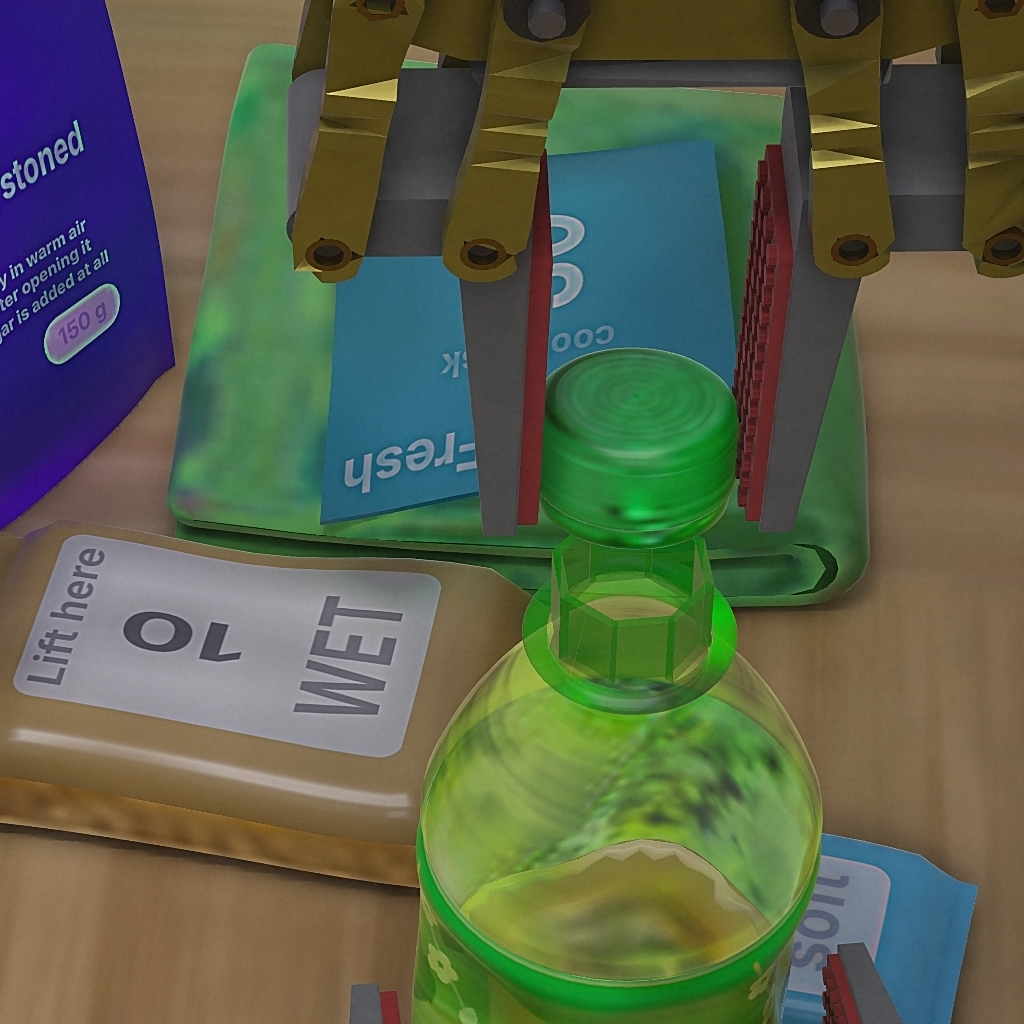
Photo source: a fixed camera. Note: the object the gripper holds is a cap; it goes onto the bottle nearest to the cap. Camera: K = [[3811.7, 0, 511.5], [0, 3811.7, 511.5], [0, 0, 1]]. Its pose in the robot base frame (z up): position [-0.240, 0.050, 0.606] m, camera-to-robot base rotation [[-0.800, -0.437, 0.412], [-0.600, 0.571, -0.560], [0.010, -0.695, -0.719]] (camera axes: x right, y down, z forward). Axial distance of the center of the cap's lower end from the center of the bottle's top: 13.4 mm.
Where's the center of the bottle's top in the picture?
(632, 568)
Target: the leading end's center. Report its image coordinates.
(632, 493)
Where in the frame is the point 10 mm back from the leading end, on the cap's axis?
(634, 437)
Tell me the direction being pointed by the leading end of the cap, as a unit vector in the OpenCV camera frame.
[-0.01, 0.81, 0.58]
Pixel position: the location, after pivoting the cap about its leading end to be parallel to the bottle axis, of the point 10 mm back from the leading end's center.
(634, 445)
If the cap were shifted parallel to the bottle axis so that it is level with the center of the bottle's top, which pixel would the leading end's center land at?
(629, 557)
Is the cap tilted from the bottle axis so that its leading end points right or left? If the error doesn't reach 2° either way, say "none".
none
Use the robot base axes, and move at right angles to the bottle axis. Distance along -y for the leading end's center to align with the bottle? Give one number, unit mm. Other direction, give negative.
-1.5
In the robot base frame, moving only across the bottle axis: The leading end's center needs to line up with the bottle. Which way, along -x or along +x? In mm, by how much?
1.7 mm -x
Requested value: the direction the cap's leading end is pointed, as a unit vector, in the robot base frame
[-0.10, 0.14, -0.98]
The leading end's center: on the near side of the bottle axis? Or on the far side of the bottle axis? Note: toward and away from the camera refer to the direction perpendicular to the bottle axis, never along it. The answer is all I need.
Far side
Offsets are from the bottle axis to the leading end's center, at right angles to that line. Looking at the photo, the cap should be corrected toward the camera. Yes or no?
Yes
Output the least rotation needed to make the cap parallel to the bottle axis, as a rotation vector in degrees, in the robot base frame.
[-8, -6, 0]
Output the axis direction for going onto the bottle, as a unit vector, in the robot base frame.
[0.00, 0.00, -1.00]
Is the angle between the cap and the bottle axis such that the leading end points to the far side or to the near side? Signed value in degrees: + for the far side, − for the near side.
-10
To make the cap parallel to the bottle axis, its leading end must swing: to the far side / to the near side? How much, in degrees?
10° to the far side
